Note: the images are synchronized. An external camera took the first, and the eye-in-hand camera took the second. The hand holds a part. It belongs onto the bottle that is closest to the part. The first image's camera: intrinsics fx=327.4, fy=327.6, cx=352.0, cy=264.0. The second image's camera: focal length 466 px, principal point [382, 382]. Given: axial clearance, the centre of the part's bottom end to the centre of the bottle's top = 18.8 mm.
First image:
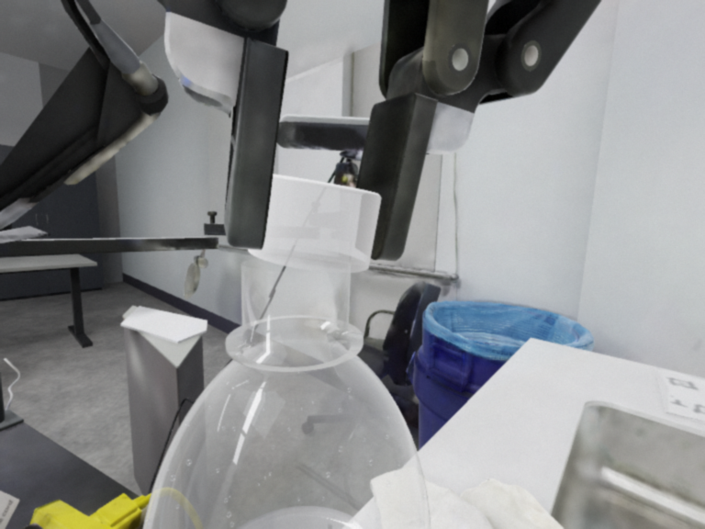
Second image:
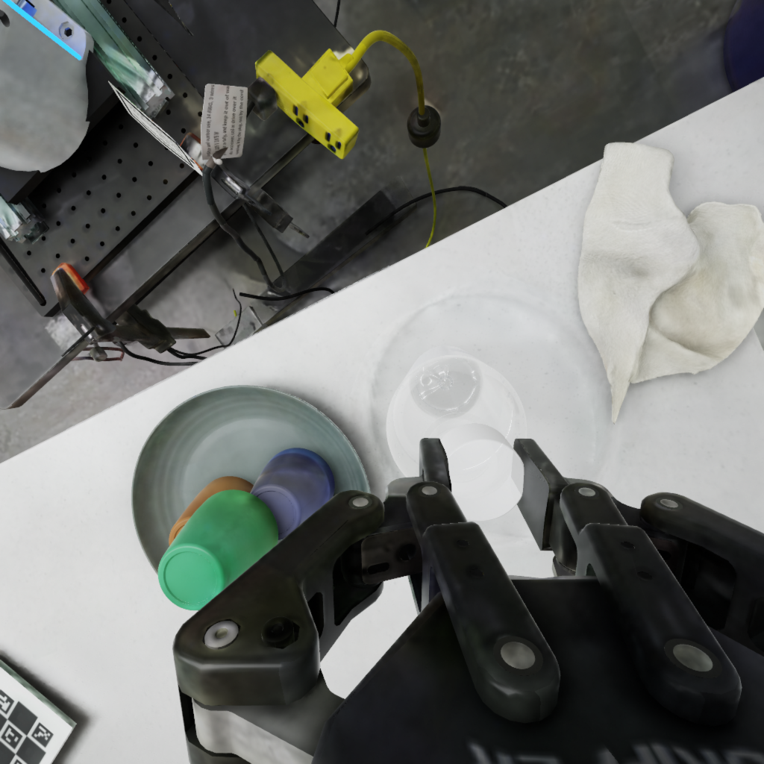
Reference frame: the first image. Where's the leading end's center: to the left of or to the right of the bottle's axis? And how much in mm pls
Right, 3 mm

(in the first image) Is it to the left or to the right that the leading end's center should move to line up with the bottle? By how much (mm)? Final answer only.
Left, 3 mm

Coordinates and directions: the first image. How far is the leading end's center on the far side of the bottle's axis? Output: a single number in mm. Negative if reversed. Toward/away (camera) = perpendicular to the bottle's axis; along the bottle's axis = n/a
3

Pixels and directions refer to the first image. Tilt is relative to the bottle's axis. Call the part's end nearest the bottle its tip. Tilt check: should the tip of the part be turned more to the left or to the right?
right

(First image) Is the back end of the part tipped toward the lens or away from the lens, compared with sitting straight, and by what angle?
Toward the lens, 4.2°
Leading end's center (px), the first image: [310, 256]
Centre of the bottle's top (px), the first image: [296, 333]
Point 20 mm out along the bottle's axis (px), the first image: [297, 252]
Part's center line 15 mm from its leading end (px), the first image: [319, 195]
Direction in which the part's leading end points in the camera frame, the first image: [-0.17, 0.97, 0.19]
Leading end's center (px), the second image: [472, 461]
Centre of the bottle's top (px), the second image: [460, 452]
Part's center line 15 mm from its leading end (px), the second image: [480, 478]
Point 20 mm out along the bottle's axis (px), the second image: [462, 466]
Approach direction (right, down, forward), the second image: [0.11, -0.11, 0.99]
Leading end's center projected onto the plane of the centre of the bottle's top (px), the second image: [469, 449]
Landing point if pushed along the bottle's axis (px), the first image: [309, 329]
